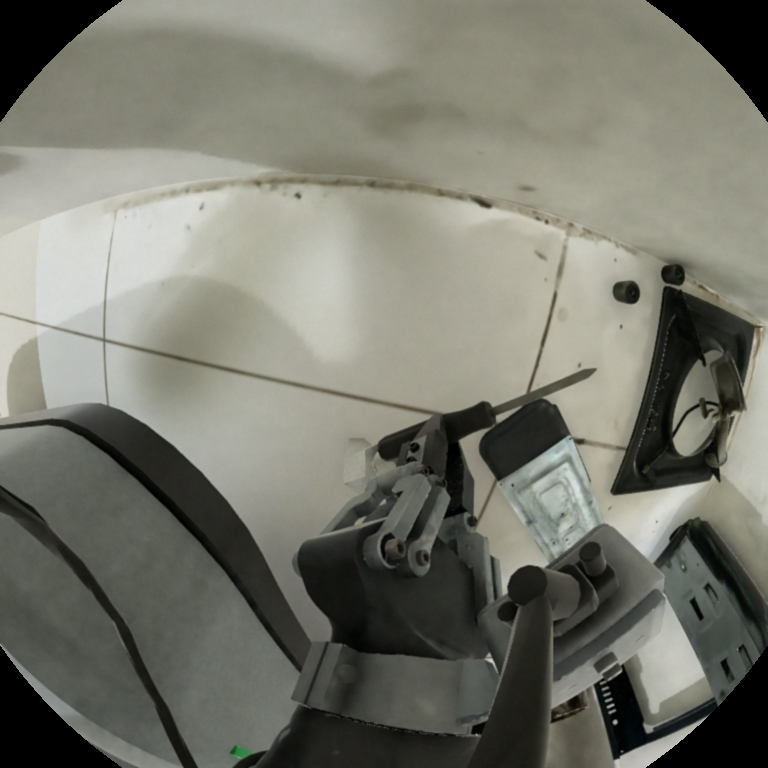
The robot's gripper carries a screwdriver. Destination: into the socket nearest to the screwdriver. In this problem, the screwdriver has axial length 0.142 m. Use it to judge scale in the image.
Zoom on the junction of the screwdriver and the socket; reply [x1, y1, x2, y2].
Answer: [340, 370, 490, 520]
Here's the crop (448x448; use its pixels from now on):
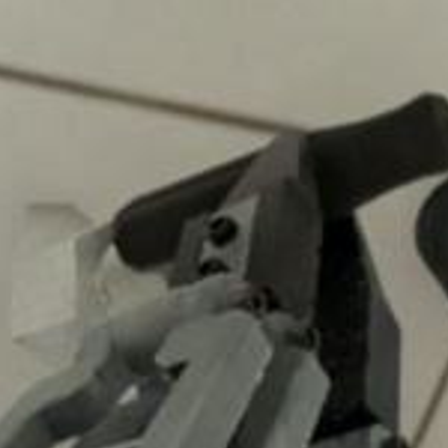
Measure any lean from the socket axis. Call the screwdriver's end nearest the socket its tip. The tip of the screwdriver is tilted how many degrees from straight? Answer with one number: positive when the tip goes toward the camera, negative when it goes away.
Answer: +9.6°
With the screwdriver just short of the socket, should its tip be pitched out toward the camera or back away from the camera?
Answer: Back away from the camera
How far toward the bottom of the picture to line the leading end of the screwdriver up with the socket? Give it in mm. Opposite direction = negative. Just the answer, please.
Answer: 9
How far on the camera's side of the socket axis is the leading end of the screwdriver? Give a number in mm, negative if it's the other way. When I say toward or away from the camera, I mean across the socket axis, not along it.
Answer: -3
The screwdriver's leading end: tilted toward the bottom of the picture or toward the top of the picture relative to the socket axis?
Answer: up
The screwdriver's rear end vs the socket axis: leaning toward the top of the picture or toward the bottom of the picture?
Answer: down
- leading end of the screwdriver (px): (132, 241)
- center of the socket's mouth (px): (132, 285)
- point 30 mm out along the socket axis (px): (220, 252)
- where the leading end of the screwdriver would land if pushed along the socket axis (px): (125, 244)
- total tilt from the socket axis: 10.2 degrees
